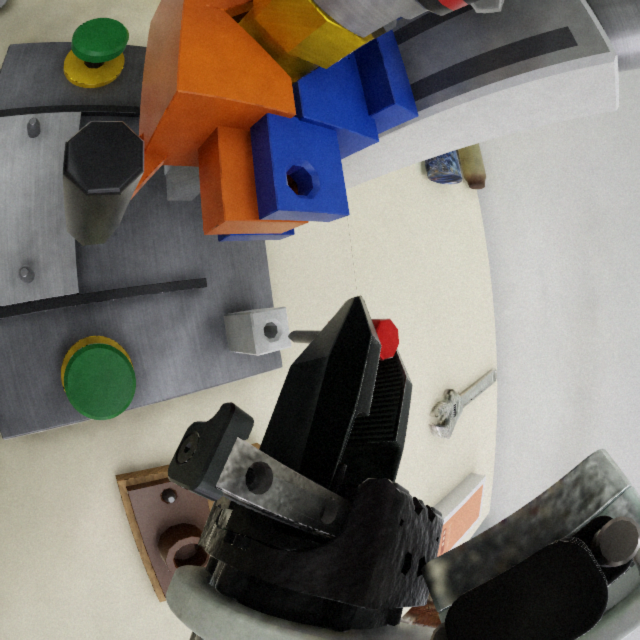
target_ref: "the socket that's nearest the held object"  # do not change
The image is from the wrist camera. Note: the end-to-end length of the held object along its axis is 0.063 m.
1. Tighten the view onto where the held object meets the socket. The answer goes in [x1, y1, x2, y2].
[240, 290, 340, 390]
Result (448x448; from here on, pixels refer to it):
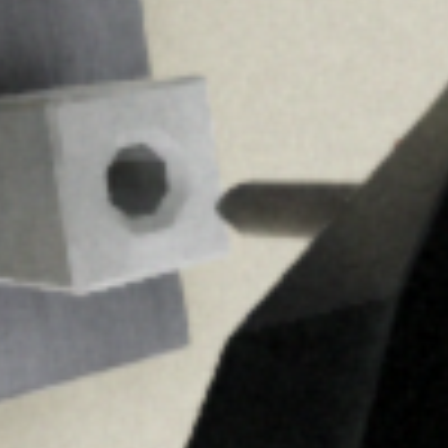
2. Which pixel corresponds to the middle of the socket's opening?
x=145, y=180
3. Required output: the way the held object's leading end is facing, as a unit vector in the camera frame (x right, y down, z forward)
[-0.65, 0.02, 0.76]
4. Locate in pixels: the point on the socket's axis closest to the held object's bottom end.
x=228, y=181
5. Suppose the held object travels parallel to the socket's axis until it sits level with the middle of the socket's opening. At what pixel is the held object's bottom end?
x=141, y=204
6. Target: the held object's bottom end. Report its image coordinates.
x=223, y=207
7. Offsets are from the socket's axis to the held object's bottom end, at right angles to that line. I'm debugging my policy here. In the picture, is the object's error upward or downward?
Downward
